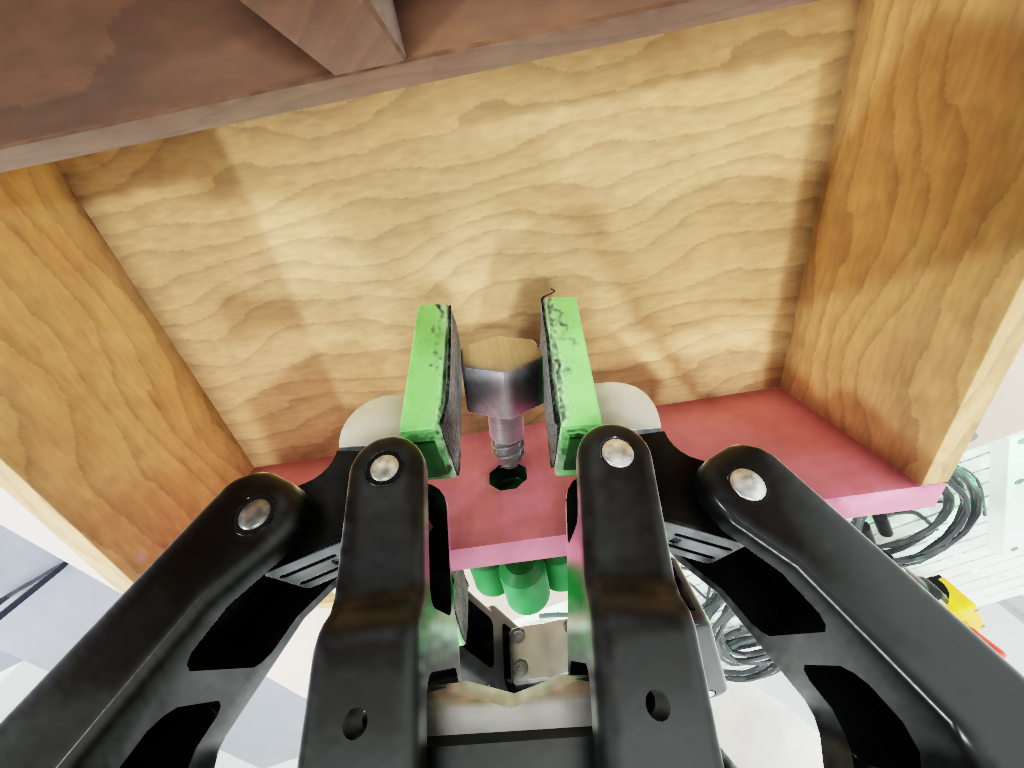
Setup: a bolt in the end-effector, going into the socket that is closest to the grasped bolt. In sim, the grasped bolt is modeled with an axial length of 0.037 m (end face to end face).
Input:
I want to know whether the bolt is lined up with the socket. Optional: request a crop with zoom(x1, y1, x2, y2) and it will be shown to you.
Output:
zoom(380, 360, 560, 540)
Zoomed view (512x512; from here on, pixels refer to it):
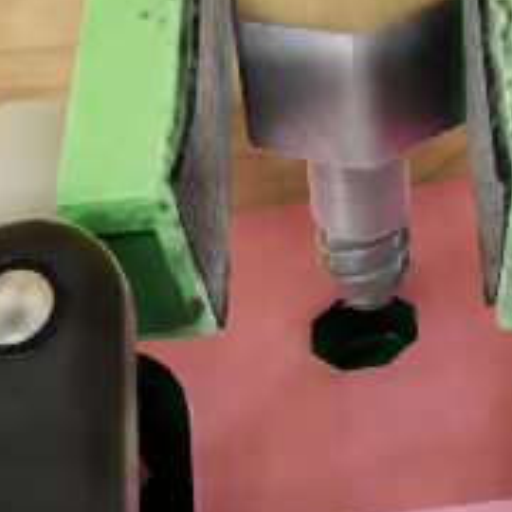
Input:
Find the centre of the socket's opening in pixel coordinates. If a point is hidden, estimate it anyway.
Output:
(362, 323)
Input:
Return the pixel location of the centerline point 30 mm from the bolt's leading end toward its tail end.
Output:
(348, 43)
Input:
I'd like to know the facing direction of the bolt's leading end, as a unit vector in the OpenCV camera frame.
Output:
[0.06, 0.87, 0.48]
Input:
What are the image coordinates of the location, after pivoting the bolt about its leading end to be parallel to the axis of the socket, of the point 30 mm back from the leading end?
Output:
(312, 45)
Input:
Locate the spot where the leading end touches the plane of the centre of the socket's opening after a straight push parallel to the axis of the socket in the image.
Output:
(371, 312)
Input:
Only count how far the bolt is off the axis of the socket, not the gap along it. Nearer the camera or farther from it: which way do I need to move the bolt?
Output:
Nearer the camera.
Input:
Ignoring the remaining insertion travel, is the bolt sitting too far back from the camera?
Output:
Yes.
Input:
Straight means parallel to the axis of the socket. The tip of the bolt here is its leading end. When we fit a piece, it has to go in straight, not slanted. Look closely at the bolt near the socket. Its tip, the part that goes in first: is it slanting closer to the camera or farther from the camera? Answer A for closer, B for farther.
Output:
B
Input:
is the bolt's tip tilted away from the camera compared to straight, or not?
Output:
yes
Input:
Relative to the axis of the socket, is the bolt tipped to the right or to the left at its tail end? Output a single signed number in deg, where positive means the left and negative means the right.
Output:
-6
